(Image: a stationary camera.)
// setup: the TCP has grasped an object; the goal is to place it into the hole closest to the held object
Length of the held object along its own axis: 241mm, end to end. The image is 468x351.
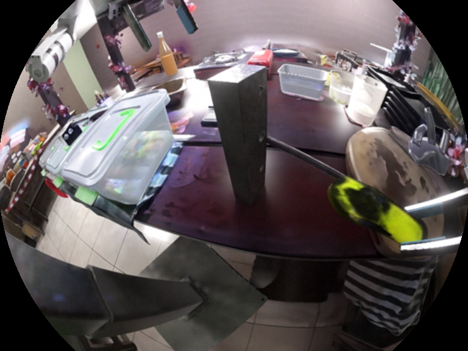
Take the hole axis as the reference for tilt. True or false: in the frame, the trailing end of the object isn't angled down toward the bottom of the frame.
False
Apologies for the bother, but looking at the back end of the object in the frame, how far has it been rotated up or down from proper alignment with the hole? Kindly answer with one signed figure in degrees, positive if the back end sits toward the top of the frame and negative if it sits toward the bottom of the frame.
-4°
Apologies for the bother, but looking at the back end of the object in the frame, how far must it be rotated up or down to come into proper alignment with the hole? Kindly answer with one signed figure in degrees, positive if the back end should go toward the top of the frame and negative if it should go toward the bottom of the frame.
+4°
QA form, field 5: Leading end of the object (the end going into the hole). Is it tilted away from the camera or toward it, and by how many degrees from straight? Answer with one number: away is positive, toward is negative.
-2°
